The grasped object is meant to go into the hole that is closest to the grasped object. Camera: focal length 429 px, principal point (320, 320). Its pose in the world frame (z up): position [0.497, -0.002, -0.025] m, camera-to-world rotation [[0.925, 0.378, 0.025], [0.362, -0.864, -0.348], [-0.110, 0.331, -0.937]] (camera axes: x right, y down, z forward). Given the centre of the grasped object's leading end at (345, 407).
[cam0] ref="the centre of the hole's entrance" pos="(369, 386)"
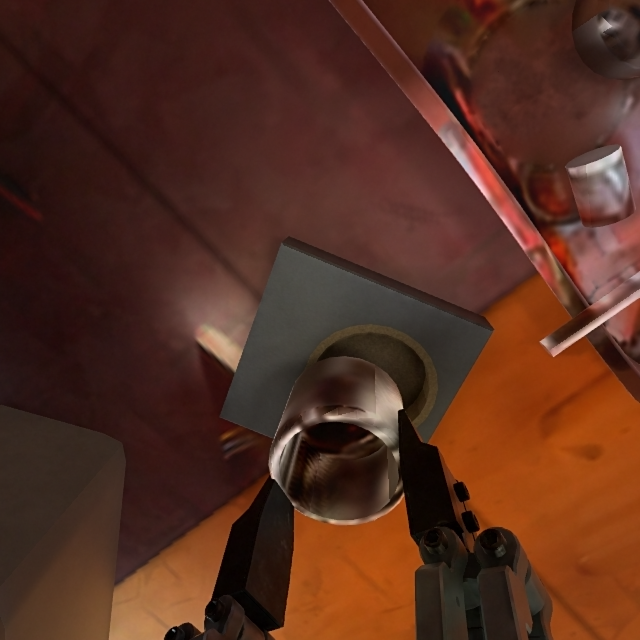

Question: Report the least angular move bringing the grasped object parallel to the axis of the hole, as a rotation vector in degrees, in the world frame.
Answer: [0, 1, 0]
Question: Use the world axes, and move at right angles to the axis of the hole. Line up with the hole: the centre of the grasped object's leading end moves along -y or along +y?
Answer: +y
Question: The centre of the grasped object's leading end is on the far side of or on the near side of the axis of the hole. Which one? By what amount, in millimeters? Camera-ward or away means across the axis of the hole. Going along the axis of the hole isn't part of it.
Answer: far side, 10 mm
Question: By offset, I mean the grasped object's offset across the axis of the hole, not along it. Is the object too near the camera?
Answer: No
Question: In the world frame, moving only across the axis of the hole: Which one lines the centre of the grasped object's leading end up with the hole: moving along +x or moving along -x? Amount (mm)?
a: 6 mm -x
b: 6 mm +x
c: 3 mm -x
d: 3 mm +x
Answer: b
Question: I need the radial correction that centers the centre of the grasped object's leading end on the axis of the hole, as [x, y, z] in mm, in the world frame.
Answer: [6.3, 13.4, 0.0]
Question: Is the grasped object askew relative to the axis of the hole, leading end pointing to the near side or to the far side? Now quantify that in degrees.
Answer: near side, 0.1°
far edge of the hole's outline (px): (365, 436)
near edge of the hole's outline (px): (372, 331)
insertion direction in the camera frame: [0.11, -0.33, 0.94]
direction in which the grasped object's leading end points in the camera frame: [0.12, -0.33, 0.93]
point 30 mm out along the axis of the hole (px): (369, 422)
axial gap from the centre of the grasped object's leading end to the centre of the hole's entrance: 3 mm
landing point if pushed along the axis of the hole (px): (345, 404)
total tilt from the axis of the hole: 0.7°
